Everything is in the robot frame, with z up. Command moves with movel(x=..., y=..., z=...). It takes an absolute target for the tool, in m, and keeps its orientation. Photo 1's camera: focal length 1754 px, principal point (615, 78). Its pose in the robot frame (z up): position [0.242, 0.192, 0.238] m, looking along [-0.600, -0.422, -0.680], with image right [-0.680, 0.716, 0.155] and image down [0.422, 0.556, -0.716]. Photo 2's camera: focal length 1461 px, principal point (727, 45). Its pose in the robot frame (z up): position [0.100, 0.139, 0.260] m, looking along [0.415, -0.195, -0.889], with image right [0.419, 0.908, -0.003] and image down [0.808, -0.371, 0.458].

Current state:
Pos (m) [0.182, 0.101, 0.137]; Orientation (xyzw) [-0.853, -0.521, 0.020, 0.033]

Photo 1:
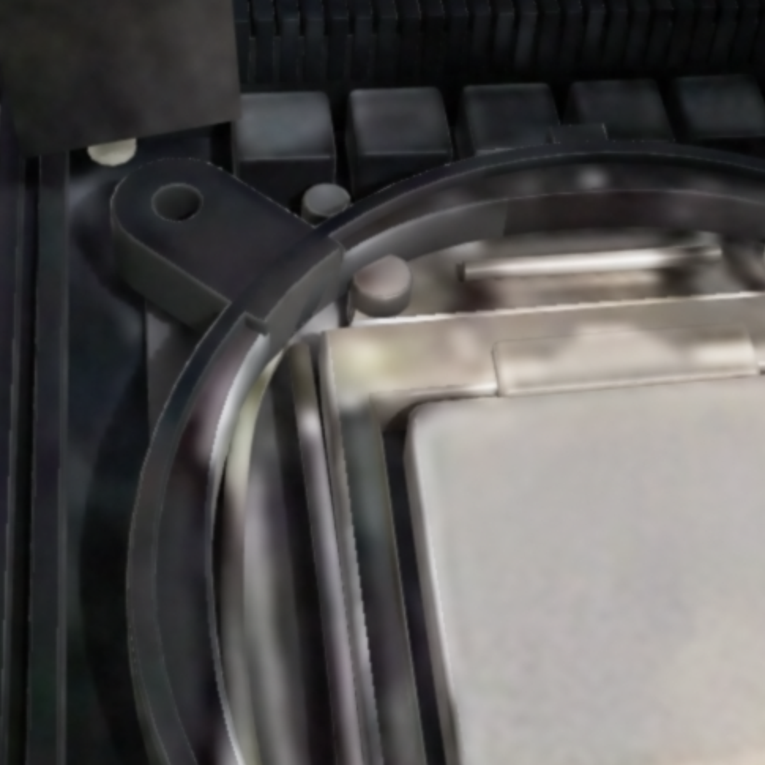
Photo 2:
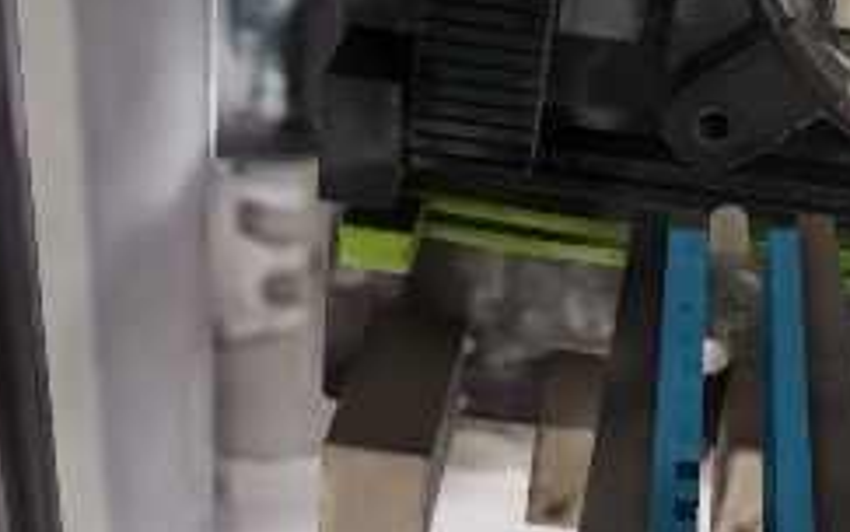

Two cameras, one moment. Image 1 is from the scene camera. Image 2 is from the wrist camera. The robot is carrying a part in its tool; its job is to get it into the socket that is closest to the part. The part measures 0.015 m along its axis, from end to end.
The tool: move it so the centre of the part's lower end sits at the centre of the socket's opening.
movel(x=0.176, y=0.102, z=0.127)
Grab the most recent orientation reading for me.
[-0.853, -0.521, 0.020, 0.033]
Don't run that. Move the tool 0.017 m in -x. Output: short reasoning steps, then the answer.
Now at [0.182, 0.101, 0.137]
Move by [-0.017, 0.000, 0.000]
x: 0.182 - 0.017 = 0.165
y: 0.101 + 0.000 = 0.101
z: 0.137 + 0.000 = 0.137
Answer: movel(x=0.165, y=0.101, z=0.137)
